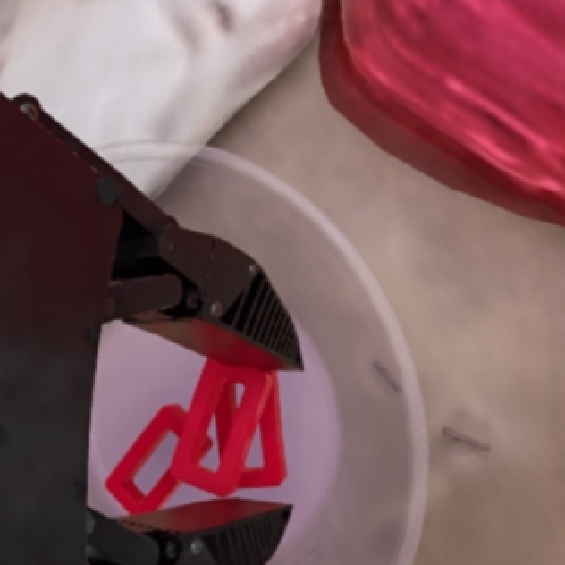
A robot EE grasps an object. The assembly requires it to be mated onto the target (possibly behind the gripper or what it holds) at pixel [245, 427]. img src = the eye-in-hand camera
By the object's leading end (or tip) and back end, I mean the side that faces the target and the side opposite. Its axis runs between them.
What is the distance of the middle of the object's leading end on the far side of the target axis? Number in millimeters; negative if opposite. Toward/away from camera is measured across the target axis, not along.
+6
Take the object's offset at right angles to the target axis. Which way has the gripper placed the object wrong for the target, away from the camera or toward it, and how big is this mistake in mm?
Away from the camera, 6 mm.
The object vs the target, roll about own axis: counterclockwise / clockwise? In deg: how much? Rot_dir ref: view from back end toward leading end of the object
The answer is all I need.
23.8 degrees clockwise
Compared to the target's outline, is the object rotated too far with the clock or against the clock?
with
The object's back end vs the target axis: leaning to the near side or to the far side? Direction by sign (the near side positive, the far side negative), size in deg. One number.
+3.9
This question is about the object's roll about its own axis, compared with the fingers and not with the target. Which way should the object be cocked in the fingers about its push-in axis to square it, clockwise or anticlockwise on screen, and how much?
anticlockwise, 15.3°
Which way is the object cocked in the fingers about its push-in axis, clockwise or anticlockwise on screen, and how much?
clockwise, 15.3°
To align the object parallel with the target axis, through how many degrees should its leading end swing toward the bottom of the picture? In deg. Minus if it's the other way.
-7.5
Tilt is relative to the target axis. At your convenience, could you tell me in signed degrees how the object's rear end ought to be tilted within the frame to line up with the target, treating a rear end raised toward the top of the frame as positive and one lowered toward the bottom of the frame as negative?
-7.5°
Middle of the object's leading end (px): [224, 426]
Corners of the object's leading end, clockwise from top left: [217, 356], [275, 377], [234, 497], [177, 474]
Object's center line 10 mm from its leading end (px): [216, 425]
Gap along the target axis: 4 mm
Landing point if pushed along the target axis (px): [227, 425]
